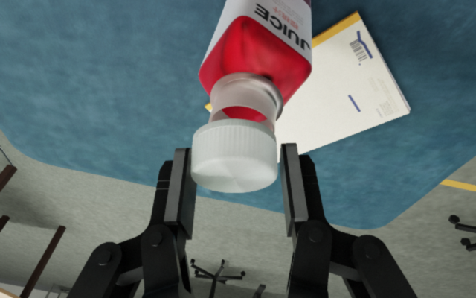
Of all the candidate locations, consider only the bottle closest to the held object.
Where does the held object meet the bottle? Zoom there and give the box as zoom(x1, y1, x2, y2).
zoom(180, 90, 310, 220)
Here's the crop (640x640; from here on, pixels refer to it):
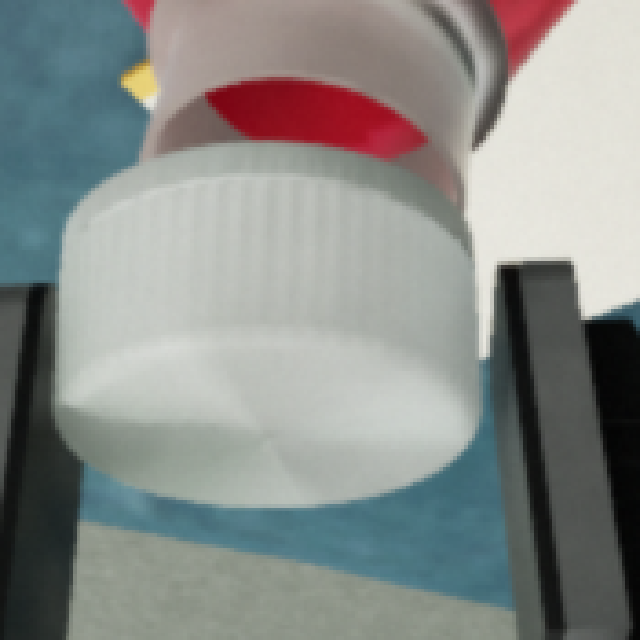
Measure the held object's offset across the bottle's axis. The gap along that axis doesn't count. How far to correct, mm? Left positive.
-2.1 mm
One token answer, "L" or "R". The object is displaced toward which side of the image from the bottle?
L
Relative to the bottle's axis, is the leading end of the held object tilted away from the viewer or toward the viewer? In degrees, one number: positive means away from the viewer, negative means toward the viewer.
-10
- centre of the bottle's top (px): (301, 197)
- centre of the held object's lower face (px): (269, 256)
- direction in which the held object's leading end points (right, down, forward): [-0.01, -0.88, 0.48]
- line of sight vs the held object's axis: 60°
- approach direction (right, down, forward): [0.14, -0.76, 0.63]
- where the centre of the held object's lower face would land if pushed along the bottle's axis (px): (281, 192)
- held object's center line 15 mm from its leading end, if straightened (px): (245, 377)
